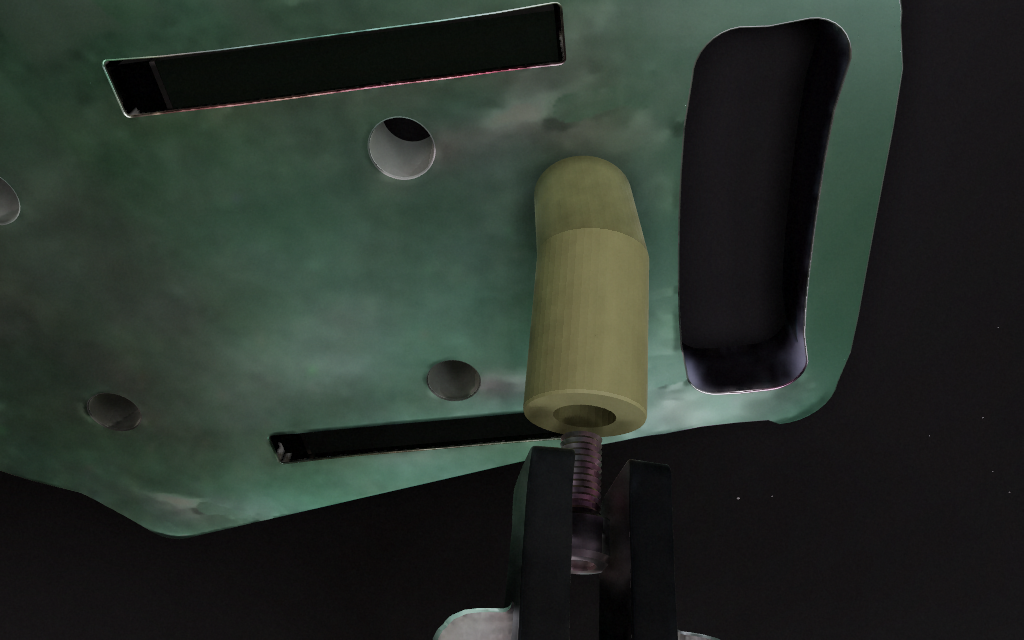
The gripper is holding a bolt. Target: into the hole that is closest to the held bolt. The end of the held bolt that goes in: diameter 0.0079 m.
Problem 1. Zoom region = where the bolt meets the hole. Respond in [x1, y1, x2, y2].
[460, 380, 700, 620]
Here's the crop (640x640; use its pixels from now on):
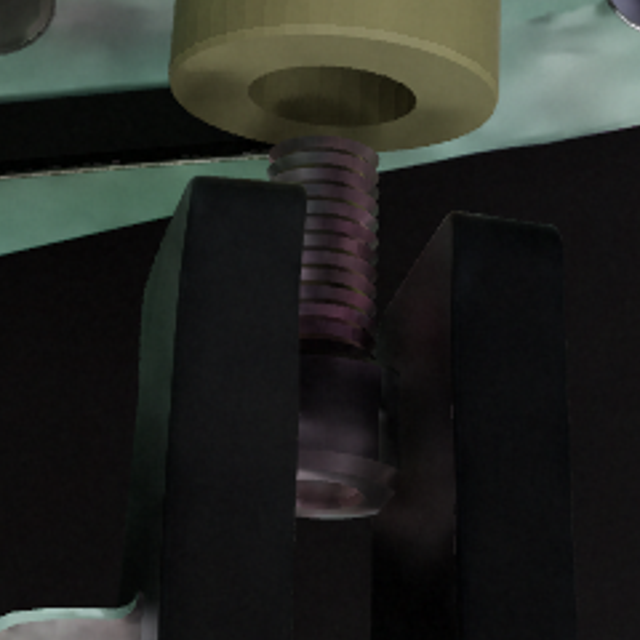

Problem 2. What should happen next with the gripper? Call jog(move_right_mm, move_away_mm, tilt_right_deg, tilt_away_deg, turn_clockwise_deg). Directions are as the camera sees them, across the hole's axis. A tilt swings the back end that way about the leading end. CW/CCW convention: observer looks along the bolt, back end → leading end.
jog(0.3, -3.6, -1, 5, 0)
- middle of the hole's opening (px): [331, 97]
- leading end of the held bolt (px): [323, 159]
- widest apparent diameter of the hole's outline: 169 px
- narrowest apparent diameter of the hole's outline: 60 px
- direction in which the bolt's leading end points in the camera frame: [0.08, -0.84, 0.54]
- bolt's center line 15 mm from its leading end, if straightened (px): [312, 371]
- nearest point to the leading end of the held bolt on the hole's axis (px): [329, 142]
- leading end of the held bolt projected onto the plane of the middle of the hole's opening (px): [326, 115]
